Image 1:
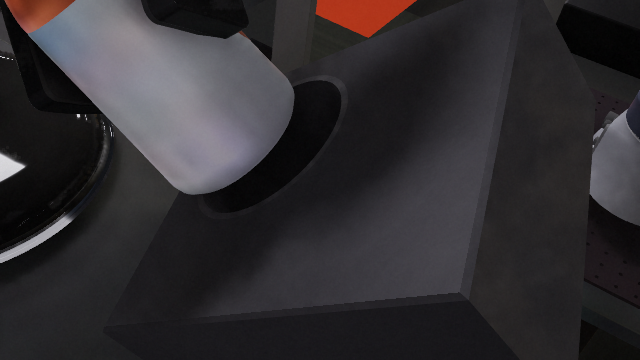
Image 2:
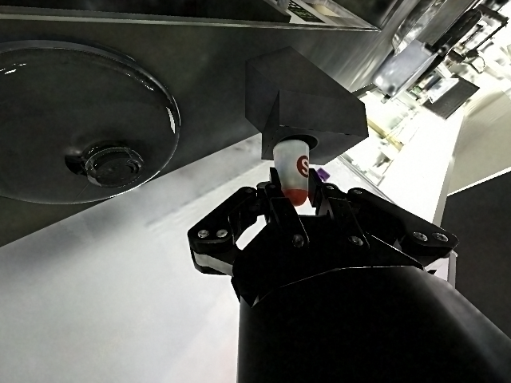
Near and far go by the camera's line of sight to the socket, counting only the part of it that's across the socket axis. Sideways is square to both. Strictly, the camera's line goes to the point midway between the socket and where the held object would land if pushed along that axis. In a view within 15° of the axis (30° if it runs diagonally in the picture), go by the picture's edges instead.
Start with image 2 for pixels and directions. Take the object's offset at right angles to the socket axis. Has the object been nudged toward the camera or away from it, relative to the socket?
Toward it
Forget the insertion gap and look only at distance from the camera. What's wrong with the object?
Too close to the camera.
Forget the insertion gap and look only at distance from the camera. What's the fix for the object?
Move it away from the camera.
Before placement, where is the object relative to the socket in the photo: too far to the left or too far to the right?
It's too far to the left.
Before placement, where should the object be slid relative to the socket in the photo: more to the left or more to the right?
It should be slid more to the right.
